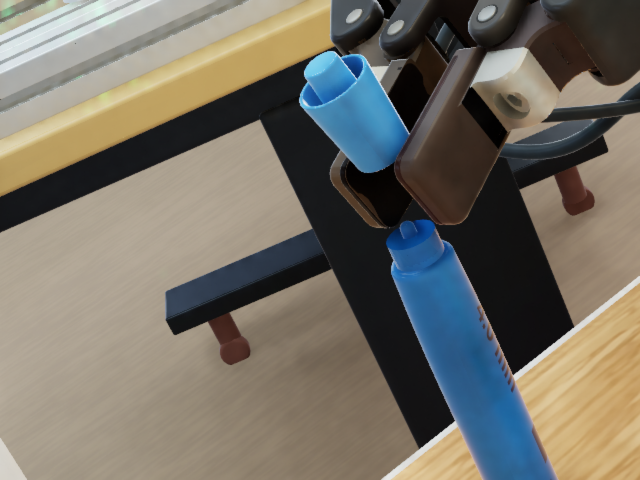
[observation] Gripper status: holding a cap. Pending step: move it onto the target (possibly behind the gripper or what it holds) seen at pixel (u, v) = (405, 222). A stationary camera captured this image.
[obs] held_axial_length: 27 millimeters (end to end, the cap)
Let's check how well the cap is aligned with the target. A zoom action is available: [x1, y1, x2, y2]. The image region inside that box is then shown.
[240, 0, 500, 260]
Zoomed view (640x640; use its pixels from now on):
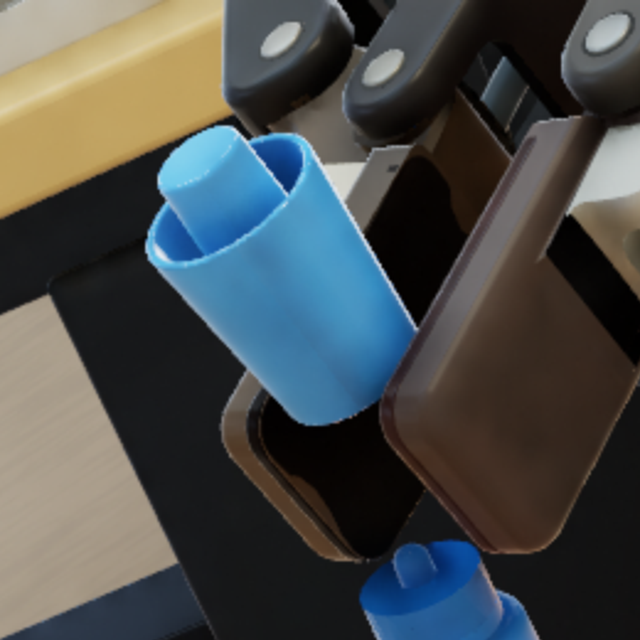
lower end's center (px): [354, 372]
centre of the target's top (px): [406, 548]
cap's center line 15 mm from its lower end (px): [269, 256]
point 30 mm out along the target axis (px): [288, 284]
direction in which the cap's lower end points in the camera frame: [0.54, 0.68, 0.50]
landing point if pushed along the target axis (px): [429, 540]
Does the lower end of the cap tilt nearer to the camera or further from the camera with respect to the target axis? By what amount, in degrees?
5° further
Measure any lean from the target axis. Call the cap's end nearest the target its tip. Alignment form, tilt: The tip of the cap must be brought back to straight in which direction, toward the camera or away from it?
The tip must be brought back 5° toward the camera.
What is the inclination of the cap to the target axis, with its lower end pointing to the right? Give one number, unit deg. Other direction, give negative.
+11
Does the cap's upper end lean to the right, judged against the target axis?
no
